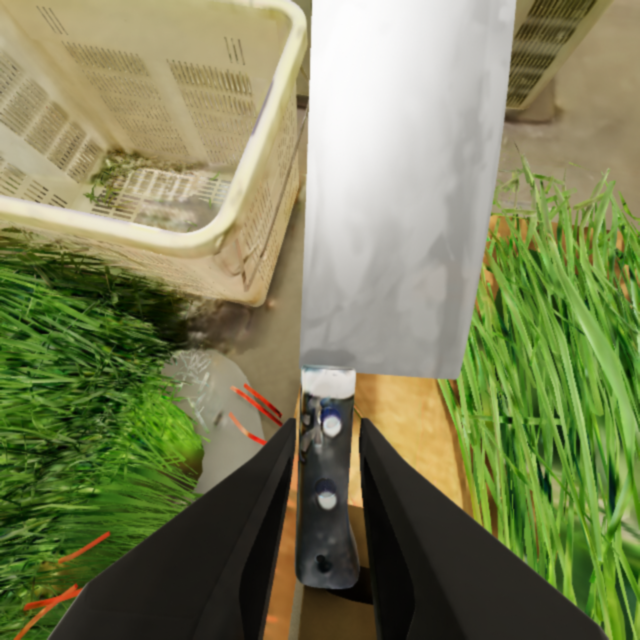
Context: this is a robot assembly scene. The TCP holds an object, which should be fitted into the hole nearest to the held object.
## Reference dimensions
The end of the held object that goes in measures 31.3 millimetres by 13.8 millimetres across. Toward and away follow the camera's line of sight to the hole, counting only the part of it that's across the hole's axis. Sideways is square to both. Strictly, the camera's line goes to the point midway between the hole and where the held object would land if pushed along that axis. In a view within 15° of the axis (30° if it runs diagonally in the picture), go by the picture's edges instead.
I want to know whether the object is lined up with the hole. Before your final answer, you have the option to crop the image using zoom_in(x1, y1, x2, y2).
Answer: zoom_in(140, 320, 460, 640)
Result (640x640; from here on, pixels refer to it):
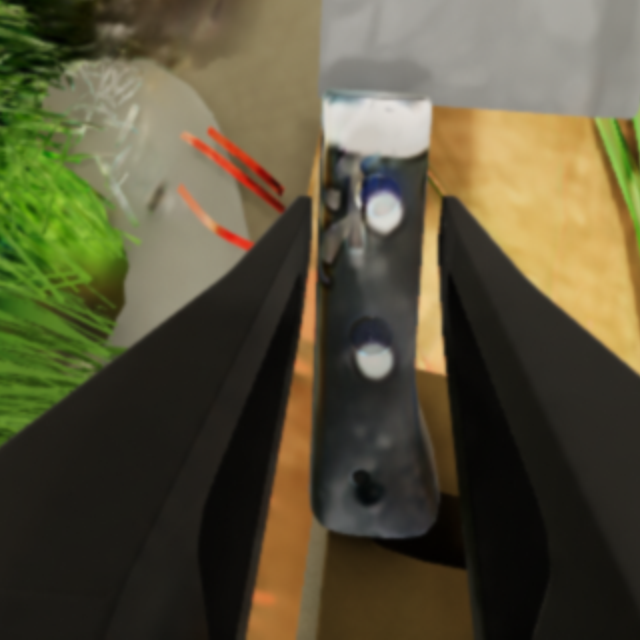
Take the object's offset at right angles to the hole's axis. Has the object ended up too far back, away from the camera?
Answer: No
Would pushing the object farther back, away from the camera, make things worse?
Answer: No
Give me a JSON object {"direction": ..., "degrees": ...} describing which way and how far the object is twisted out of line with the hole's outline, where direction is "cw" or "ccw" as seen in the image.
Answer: {"direction": "ccw", "degrees": 1.9}
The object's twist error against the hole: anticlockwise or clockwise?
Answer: The twist error is anticlockwise.
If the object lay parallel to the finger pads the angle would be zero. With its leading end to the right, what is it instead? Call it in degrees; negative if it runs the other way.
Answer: -5.3
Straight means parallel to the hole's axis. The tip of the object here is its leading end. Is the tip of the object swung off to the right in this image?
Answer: Yes.
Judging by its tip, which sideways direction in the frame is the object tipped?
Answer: Right
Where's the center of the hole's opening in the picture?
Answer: [433, 524]
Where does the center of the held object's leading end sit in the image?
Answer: [362, 517]
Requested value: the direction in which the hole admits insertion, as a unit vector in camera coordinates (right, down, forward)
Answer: [-0.20, 0.97, 0.14]
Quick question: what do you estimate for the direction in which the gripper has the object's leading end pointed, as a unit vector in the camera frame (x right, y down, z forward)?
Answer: [-0.14, 0.98, 0.13]
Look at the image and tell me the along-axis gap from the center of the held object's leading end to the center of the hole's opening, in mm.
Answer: 1 mm
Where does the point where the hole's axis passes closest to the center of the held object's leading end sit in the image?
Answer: [434, 520]
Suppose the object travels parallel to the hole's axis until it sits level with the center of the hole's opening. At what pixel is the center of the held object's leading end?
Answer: [361, 521]
